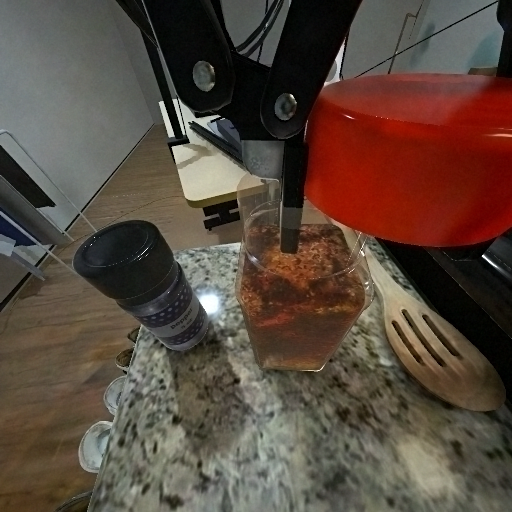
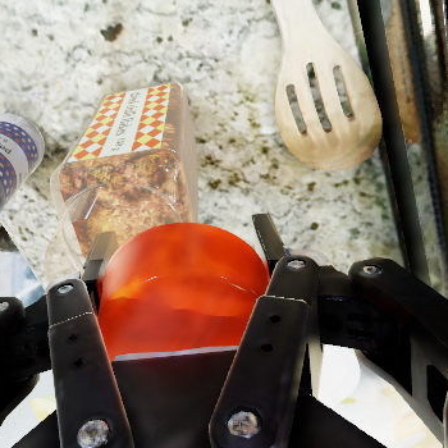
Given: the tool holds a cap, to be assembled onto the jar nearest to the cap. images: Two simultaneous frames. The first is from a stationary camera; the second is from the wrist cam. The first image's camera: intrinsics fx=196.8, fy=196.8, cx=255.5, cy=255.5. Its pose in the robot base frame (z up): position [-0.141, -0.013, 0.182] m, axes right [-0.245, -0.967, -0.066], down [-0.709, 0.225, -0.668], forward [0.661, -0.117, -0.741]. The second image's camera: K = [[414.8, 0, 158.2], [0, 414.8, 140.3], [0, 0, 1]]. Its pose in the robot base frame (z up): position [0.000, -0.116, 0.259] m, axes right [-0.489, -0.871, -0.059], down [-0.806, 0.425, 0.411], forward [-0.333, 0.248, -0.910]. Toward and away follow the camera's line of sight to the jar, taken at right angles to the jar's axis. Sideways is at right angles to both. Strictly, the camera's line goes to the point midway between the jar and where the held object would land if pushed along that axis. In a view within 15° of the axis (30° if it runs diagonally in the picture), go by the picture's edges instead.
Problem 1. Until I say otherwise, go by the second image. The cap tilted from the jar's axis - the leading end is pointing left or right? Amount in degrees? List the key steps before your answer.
Leading end at [185, 288]
20 mm back along its center line: [186, 337]
If it were straight, that would be at [185, 337]
The difference has a component of 1.6 px right
At about 3.29 px/mm, that's 1.6 / 3.29 = 0.5 mm
Its tail end leans asin(0.5 / 20) = 1° that way, so its leading end points left
=> Left, 1°
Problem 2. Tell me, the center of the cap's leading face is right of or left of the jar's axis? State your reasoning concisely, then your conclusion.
Leading end at [185, 288], jar at [113, 275]
Gap along the axis ≈ 3.3 mm
Pushed straight on, it lands at [185, 281]
Its miss has a component of 72.2 px right
Scale that way ≈ 2.81 px/mm
Offset = 72.2 / 2.81 = 25.7 mm
=> Right
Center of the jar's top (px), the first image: [306, 183]
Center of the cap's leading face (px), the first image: [390, 182]
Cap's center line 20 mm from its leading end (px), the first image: [430, 102]
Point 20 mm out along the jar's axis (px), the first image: [314, 117]
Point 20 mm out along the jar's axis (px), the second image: [103, 320]
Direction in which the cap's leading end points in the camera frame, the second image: [0.04, -0.42, 0.91]
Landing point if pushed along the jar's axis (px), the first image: [386, 191]
